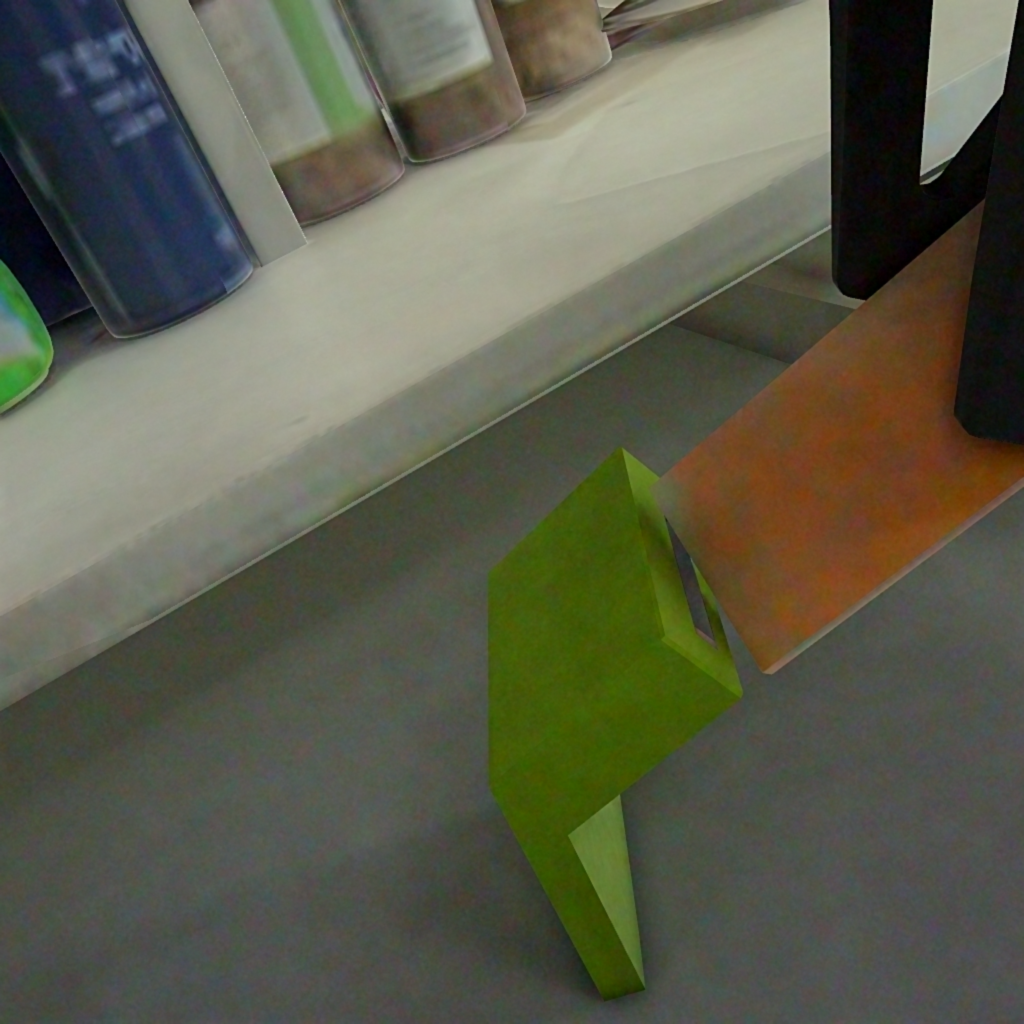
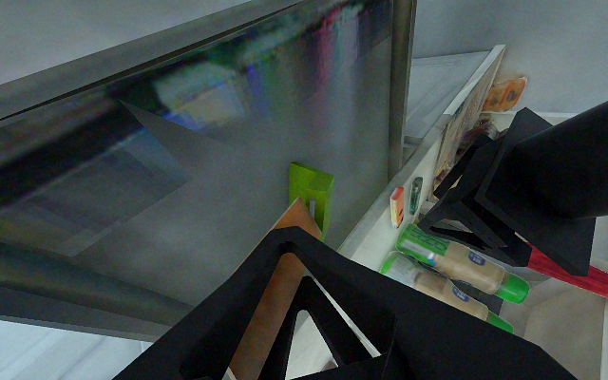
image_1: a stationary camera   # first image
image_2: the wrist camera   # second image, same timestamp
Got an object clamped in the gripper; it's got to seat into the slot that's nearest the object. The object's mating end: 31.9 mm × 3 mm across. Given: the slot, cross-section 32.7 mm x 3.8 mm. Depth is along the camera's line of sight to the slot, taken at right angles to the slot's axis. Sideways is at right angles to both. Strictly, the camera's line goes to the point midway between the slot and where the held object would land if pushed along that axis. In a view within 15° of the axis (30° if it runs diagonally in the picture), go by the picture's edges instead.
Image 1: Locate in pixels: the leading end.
(705, 578)
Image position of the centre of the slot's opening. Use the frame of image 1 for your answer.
(685, 564)
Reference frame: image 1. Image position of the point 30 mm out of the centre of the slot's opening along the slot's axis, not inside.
(847, 421)
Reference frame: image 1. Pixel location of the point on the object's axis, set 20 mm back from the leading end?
(819, 487)
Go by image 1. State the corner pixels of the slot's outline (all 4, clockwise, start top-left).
(660, 498), (677, 512), (714, 641), (694, 626)
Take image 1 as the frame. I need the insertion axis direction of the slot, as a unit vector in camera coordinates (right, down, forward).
[-0.66, 0.65, 0.38]
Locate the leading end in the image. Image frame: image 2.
(309, 215)
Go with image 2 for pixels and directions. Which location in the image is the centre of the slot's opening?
(311, 219)
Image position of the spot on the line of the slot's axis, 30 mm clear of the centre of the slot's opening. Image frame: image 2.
(297, 247)
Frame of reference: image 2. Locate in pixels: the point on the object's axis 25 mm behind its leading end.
(296, 236)
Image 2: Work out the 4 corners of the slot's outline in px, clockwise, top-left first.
(309, 200), (315, 201), (312, 237), (308, 236)
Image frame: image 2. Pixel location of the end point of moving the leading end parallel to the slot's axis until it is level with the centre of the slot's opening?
(310, 213)
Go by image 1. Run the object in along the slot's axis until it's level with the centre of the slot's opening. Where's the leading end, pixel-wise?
(694, 587)
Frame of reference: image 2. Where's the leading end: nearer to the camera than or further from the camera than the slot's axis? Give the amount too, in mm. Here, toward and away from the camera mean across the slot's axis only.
5 mm nearer
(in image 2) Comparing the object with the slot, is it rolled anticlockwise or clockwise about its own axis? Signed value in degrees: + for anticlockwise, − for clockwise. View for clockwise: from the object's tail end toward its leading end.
34
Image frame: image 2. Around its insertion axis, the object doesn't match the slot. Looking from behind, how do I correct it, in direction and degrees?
Clockwise by 34°
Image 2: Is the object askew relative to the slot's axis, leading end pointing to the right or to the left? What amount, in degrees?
2 degrees right
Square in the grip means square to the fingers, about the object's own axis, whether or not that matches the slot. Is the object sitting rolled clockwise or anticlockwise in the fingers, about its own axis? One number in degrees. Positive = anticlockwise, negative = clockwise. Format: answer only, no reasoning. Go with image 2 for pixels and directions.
27
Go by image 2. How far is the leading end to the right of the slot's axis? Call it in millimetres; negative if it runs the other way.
-3
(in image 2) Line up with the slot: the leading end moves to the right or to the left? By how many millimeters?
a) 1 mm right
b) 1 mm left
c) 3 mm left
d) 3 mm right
d
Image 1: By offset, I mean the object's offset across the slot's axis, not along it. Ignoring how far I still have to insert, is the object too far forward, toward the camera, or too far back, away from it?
It's too far forward.
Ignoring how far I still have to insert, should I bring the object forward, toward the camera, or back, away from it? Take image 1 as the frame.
I should bring it back.
